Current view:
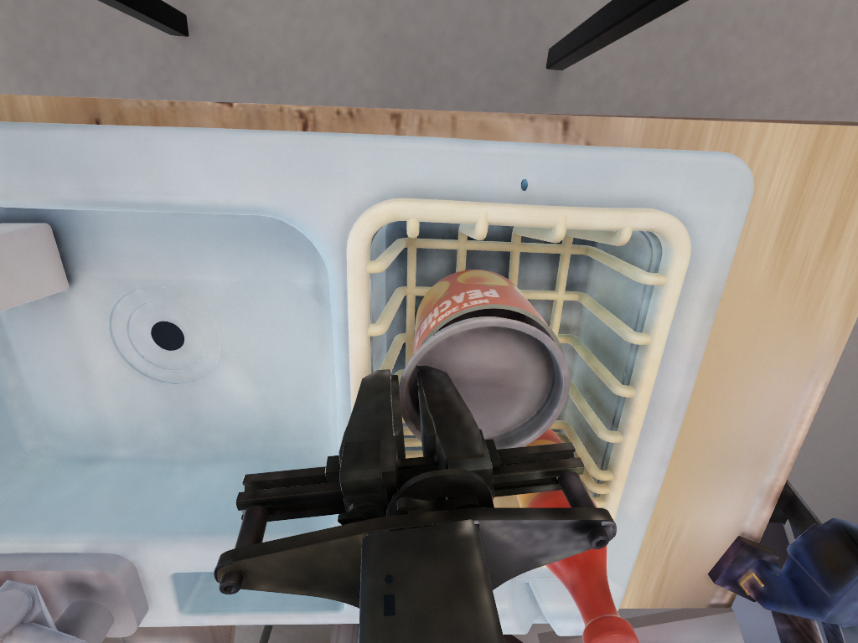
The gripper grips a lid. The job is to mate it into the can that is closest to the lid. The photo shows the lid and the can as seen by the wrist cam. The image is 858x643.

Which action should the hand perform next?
Swing the lid's back end 6 degrees toward the viewer, pivoting on its leading end. Shift the lid 0.0038 m to the right and 0.0028 m away from the viewer. Then guide it straight in.
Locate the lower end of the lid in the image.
(480, 382)
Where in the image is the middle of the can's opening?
(488, 375)
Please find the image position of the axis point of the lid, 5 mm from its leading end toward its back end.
(483, 390)
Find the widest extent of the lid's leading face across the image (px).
149
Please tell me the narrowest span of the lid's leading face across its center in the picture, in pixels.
119
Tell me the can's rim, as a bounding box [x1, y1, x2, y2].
[416, 307, 561, 435]
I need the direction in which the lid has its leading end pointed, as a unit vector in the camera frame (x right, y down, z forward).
[-0.07, -0.47, 0.88]
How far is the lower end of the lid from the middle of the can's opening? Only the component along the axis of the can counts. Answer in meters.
0.0077 m
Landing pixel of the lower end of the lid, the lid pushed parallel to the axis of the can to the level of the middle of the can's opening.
(478, 372)
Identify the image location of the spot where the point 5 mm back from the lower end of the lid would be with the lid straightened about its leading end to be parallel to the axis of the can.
(482, 389)
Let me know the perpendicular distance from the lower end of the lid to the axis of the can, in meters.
0.0047
